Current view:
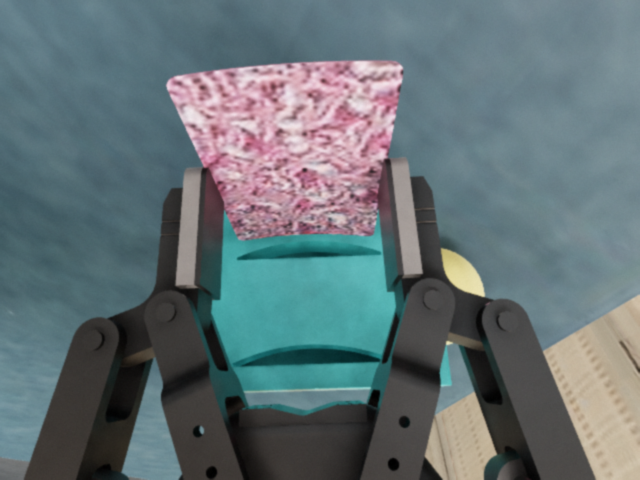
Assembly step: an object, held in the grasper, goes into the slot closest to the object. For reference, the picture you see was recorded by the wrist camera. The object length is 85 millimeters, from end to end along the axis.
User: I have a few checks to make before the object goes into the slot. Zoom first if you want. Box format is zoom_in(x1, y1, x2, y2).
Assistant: zoom_in(150, 20, 460, 330)
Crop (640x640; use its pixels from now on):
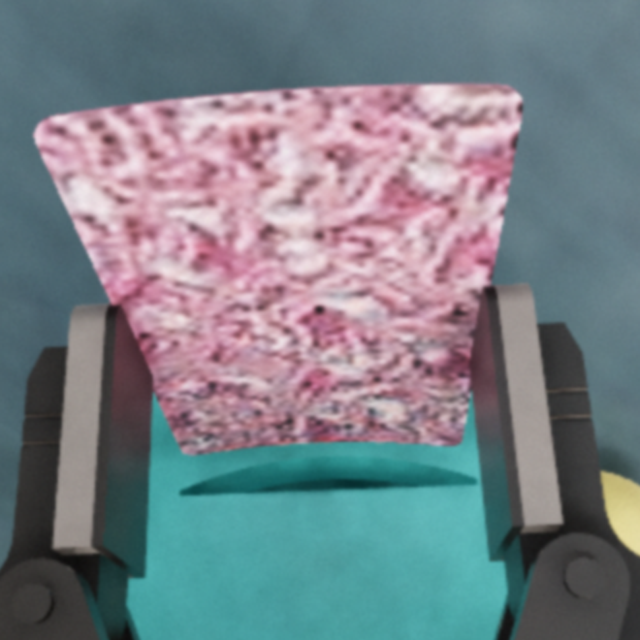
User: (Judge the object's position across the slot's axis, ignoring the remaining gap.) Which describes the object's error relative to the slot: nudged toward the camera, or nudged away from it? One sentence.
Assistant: It's nudged away from the camera.
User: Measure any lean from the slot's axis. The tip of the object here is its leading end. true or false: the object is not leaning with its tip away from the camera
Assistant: true
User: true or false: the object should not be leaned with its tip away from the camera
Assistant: false
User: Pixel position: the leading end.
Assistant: (322, 446)
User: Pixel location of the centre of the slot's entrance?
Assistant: (327, 473)
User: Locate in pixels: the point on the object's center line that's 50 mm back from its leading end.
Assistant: (301, 292)
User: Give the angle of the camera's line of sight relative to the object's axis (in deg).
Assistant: 27°
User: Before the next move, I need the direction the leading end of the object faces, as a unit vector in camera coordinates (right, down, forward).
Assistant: [0.03, 0.45, 0.89]
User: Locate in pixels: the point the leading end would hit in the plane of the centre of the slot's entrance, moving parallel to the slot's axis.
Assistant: (323, 452)
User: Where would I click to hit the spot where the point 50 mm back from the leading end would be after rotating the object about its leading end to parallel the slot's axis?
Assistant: (301, 320)
